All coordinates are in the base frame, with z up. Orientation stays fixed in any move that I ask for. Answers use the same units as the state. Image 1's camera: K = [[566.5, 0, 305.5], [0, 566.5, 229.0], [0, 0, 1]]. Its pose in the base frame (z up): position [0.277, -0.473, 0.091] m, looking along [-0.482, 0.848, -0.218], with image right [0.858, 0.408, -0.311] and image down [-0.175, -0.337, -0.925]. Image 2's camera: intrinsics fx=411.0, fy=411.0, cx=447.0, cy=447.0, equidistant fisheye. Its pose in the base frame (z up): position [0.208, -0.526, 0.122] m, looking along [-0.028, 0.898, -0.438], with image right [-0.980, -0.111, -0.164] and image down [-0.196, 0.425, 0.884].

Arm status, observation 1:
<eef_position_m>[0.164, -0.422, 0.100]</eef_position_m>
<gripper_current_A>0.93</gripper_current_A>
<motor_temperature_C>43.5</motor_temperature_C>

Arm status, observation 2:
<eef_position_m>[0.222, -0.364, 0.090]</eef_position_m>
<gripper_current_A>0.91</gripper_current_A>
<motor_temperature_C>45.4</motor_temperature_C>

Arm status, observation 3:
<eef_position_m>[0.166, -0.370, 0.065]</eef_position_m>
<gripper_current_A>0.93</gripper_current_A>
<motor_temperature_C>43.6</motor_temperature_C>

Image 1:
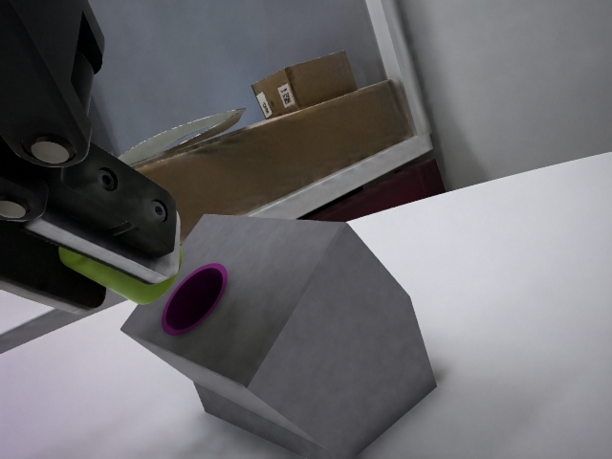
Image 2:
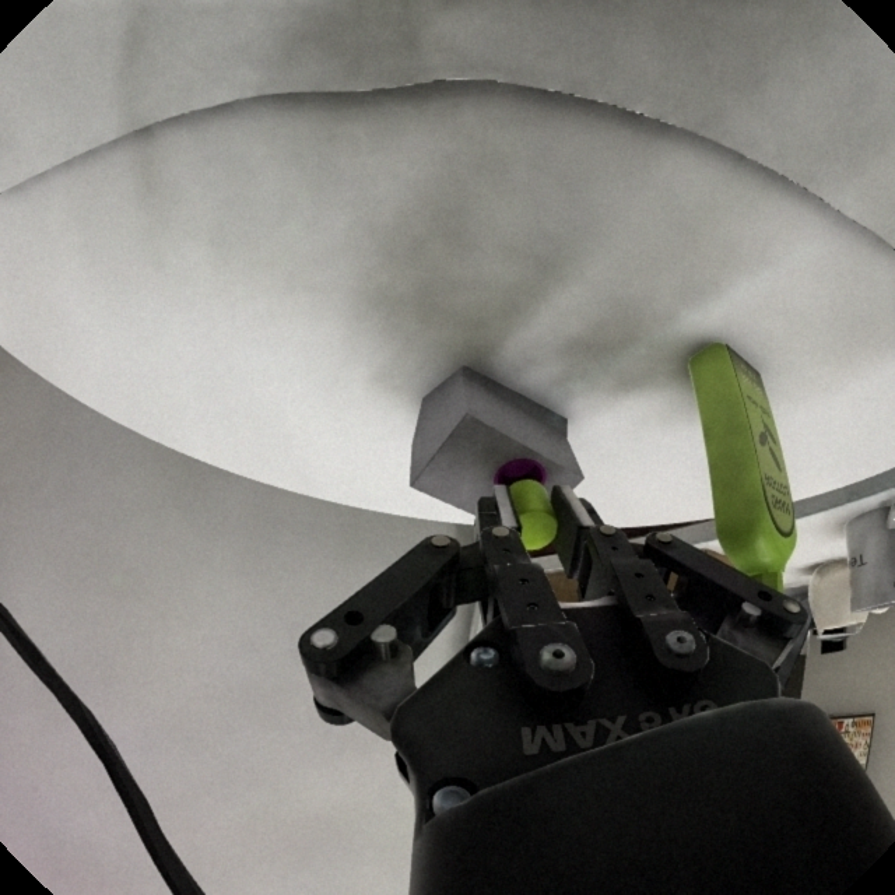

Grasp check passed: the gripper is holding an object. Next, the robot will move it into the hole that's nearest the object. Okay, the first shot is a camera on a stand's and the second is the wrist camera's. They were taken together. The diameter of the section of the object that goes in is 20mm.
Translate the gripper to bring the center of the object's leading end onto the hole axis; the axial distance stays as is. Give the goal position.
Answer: [0.165, -0.368, 0.066]
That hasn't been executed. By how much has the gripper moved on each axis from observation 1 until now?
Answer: [0.002, 0.052, -0.035]
